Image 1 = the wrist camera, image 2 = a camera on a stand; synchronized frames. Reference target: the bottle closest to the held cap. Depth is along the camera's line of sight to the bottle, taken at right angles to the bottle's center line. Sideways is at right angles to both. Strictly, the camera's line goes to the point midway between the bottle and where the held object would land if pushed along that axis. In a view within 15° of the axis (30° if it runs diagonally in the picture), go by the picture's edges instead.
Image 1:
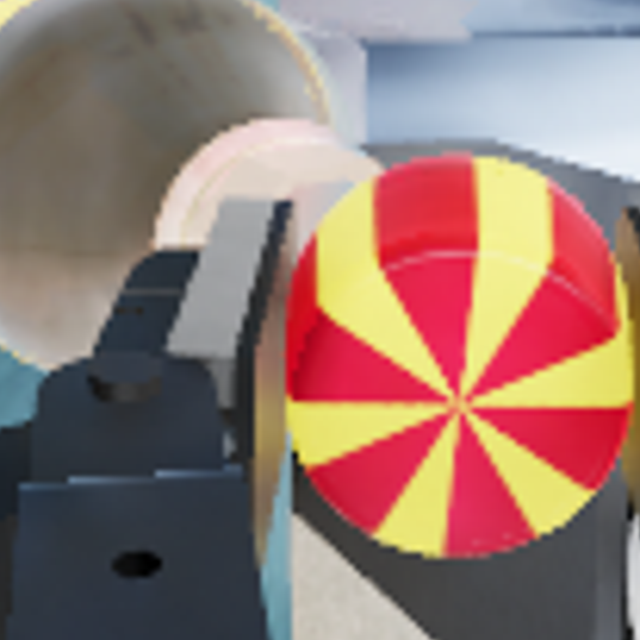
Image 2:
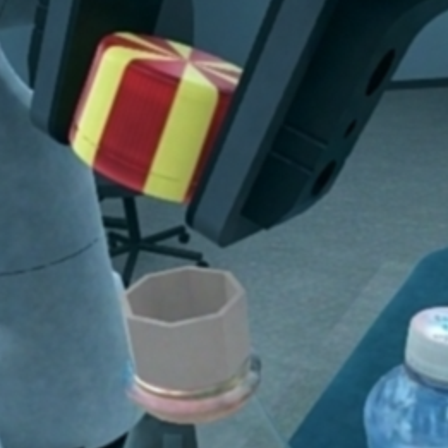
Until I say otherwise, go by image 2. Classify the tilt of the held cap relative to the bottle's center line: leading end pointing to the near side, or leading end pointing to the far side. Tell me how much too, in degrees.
8.6 deg to the far side

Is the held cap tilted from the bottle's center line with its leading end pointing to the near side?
No

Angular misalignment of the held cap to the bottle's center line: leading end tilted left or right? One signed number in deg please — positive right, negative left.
-25.8

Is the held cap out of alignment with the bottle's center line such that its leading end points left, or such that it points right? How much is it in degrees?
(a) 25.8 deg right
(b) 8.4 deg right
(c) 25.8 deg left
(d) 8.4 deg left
c

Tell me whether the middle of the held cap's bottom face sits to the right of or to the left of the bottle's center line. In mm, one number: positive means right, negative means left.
-1

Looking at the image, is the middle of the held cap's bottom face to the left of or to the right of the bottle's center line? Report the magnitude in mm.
1 mm left

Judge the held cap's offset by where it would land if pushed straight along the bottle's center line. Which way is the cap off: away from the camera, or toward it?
toward

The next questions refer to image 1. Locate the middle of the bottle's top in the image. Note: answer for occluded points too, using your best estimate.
[339, 278]

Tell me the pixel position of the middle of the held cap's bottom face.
[456, 315]

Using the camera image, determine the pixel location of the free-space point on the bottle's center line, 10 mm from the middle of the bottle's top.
[375, 297]

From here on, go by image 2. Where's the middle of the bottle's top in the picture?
[180, 293]

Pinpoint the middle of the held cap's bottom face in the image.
[153, 160]

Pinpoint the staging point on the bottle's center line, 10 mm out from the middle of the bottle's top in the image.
[174, 249]

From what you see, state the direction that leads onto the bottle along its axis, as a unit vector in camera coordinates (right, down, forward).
[0.17, 0.89, 0.42]

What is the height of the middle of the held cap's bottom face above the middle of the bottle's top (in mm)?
29

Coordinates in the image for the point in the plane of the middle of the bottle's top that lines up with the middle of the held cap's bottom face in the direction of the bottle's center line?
[173, 298]

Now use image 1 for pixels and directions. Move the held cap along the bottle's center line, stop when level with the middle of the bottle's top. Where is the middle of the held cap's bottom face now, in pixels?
[339, 257]
